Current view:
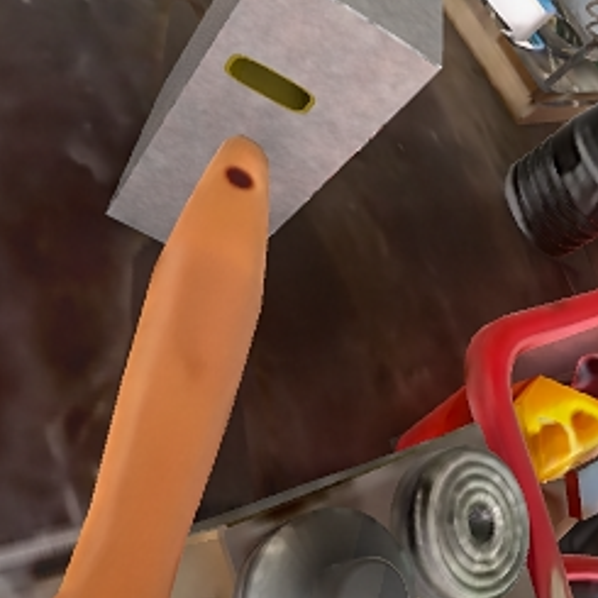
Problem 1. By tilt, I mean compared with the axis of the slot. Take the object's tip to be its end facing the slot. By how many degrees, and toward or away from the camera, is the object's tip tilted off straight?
8 degrees, away from the camera.
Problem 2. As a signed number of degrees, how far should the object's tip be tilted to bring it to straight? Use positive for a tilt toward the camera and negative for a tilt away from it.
+8°
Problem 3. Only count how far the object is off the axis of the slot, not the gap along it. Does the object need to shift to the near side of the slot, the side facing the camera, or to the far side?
near
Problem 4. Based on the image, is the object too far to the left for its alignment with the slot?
Yes
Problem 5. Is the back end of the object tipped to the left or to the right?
right
